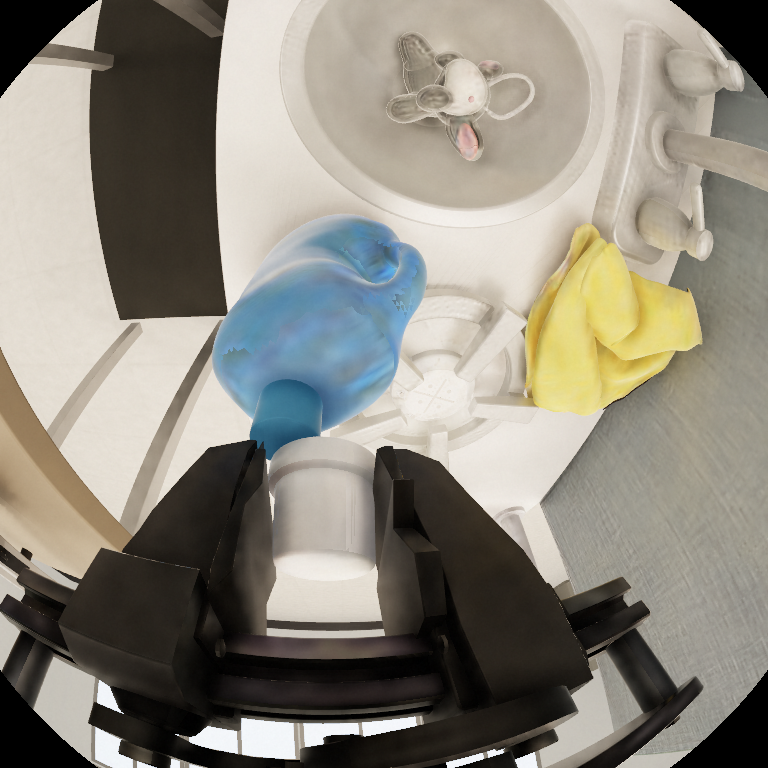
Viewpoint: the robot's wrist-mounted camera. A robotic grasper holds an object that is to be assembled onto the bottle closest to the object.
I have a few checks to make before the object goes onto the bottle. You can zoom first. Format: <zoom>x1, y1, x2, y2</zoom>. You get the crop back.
<zoom>190, 410, 440, 660</zoom>
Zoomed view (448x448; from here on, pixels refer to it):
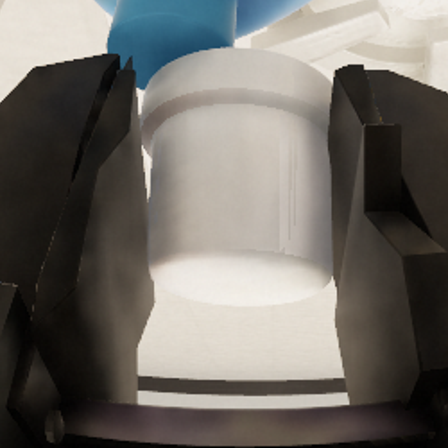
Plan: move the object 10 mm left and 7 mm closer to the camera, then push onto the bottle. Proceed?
Yes. It's already straight, so go ahead.
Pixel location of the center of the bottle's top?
(168, 60)
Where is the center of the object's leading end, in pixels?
(242, 108)
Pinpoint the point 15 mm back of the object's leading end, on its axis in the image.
(240, 215)
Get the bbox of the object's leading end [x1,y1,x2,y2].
[143, 44, 342, 157]
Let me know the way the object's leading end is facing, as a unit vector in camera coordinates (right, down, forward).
[-0.08, -0.65, 0.75]
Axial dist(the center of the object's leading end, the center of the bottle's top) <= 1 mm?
Yes
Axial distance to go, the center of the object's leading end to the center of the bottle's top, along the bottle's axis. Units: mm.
1 mm
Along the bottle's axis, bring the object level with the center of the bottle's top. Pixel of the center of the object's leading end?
(242, 105)
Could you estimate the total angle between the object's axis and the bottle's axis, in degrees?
2
